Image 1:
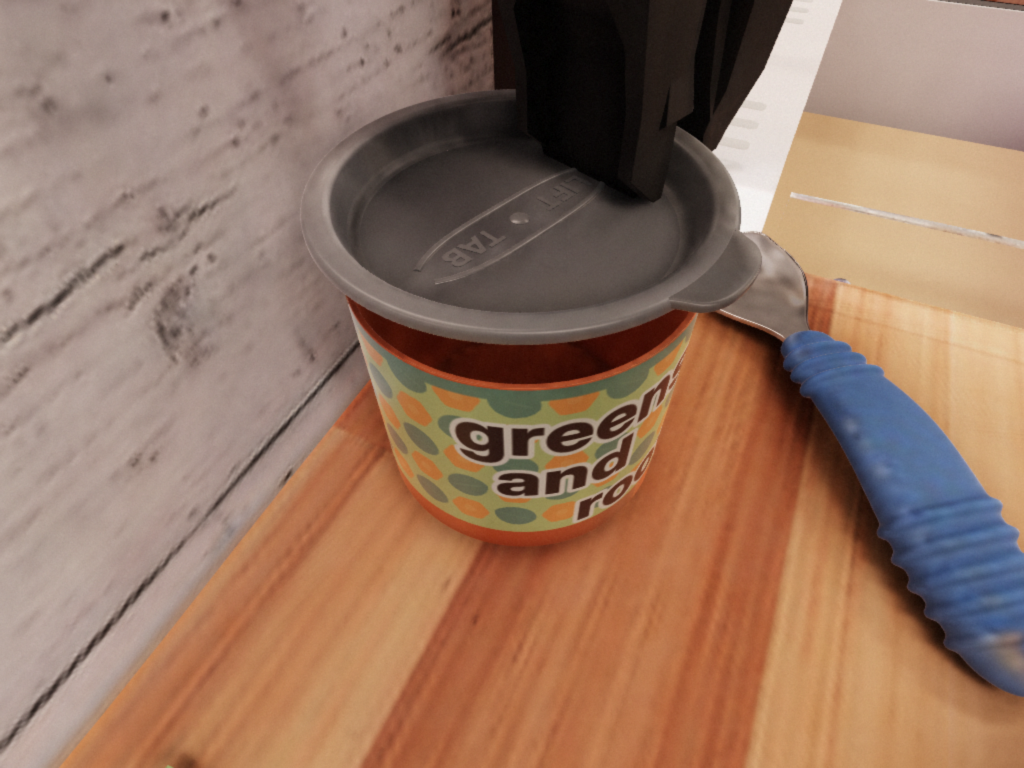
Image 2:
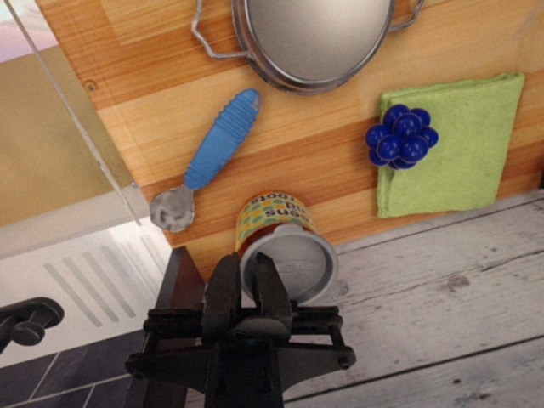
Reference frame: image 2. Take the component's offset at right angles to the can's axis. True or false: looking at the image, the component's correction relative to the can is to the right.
False

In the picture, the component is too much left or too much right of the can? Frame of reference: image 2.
Too much right

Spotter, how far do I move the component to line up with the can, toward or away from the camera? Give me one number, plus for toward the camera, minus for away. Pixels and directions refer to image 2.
-1.3 mm

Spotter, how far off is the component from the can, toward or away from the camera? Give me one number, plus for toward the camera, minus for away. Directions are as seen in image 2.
+1.3 mm
